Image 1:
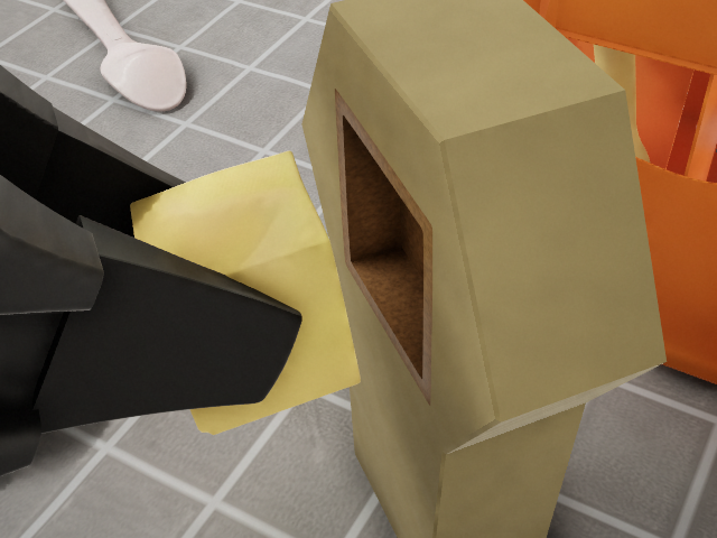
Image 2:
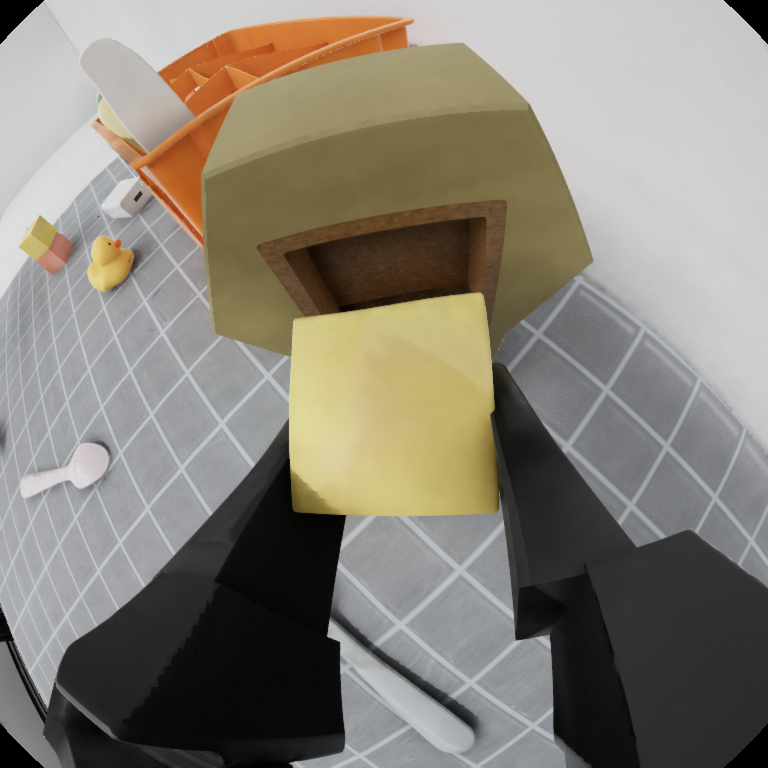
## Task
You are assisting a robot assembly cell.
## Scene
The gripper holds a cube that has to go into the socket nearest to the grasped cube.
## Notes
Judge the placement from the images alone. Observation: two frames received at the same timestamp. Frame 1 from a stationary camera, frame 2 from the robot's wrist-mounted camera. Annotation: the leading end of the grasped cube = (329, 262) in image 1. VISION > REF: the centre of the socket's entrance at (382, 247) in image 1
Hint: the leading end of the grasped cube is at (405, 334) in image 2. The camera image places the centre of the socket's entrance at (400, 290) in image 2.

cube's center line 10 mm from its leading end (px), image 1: (282, 277)
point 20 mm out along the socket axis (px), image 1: (290, 275)
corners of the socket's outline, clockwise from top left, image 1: (342, 113), (425, 228), (422, 380), (349, 261)
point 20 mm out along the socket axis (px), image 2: (414, 370)
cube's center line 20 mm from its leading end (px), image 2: (410, 429)
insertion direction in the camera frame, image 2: [-0.12, -0.93, 0.35]
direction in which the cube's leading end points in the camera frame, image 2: [-0.03, -0.98, 0.20]
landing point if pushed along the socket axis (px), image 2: (398, 291)
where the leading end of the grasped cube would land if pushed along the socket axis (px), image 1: (381, 246)
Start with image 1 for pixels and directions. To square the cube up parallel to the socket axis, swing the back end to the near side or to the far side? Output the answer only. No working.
near side
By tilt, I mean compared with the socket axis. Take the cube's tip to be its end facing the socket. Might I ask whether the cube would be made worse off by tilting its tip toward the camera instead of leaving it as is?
Yes
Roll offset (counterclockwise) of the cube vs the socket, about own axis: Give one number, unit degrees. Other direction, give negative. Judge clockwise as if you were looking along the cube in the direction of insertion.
7
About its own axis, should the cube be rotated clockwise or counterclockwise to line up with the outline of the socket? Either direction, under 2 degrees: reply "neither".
clockwise
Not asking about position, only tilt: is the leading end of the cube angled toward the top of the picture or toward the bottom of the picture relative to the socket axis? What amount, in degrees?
1 degree up
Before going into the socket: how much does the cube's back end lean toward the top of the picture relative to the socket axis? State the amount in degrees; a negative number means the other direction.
-1
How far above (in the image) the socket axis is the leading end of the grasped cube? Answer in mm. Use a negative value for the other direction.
0.2
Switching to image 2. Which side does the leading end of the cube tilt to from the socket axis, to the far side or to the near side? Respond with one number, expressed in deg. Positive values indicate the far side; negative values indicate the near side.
-8
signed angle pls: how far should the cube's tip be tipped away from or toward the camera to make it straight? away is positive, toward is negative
+8°
